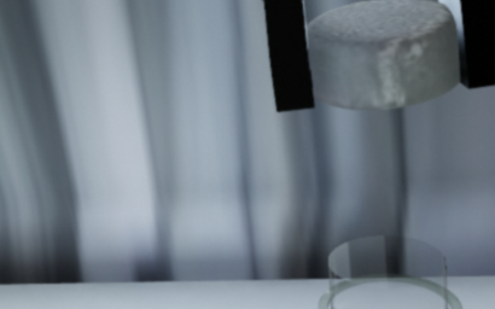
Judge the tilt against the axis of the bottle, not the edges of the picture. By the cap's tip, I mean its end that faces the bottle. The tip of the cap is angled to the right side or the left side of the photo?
It is angled to the right side.

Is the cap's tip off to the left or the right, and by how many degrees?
The right, 2°

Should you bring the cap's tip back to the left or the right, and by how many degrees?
The left, 2°

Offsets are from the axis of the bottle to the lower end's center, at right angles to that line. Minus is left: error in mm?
1.6 mm

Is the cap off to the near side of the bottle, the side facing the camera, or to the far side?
far

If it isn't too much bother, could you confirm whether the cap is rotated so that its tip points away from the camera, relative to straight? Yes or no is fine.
Yes
